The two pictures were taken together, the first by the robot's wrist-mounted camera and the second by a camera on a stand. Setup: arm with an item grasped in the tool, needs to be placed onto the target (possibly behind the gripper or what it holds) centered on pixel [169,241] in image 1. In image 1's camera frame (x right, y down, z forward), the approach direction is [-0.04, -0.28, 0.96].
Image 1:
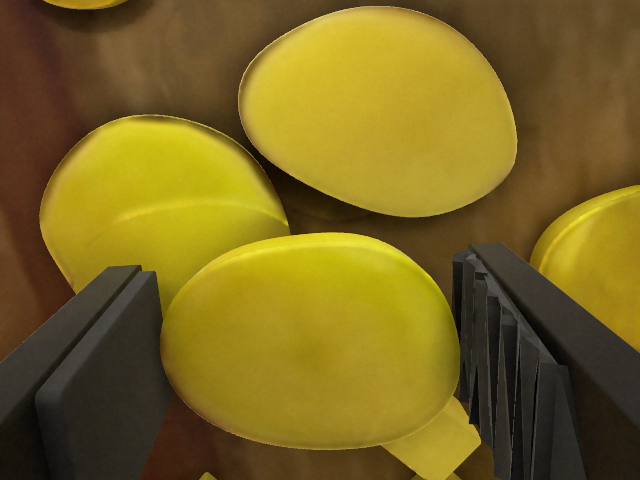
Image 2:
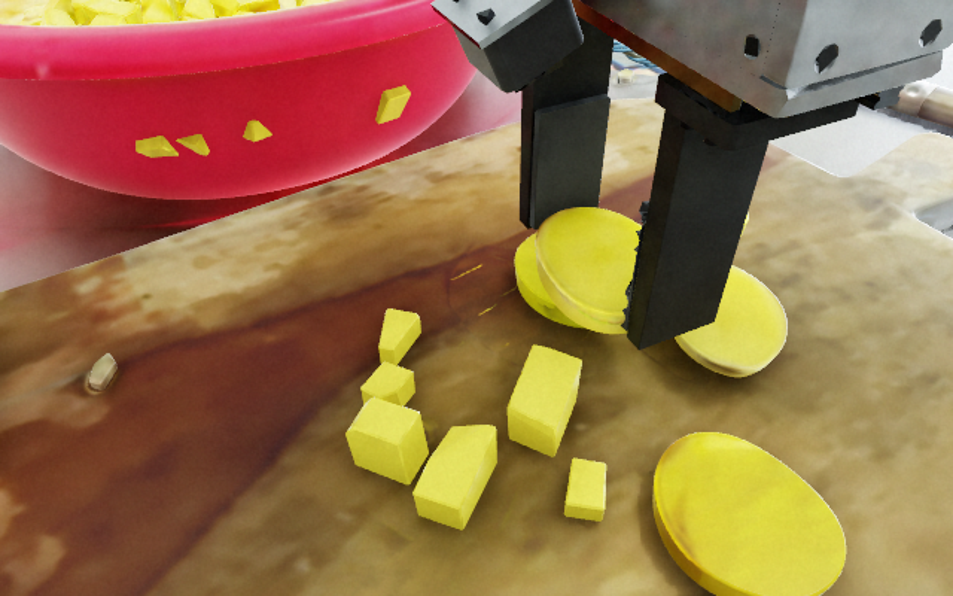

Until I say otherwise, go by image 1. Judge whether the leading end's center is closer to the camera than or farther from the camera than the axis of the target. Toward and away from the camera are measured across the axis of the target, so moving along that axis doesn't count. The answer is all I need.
Farther

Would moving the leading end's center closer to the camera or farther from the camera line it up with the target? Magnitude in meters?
0.004 m closer

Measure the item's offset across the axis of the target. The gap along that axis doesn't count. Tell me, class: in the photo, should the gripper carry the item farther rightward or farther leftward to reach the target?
It should carry it farther leftward.

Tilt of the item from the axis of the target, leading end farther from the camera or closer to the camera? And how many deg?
0°
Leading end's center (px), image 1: [311, 329]
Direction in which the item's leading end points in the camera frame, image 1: [-0.03, -0.28, 0.96]
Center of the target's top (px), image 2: [584, 260]
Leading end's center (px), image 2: [600, 278]
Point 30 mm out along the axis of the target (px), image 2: [592, 196]
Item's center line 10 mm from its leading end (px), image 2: [603, 255]
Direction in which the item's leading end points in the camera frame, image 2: [0.01, 0.75, 0.66]
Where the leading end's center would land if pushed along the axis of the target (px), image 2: [594, 321]
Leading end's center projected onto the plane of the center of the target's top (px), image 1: [308, 294]

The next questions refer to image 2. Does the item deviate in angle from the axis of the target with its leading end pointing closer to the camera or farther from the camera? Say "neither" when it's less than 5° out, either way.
neither
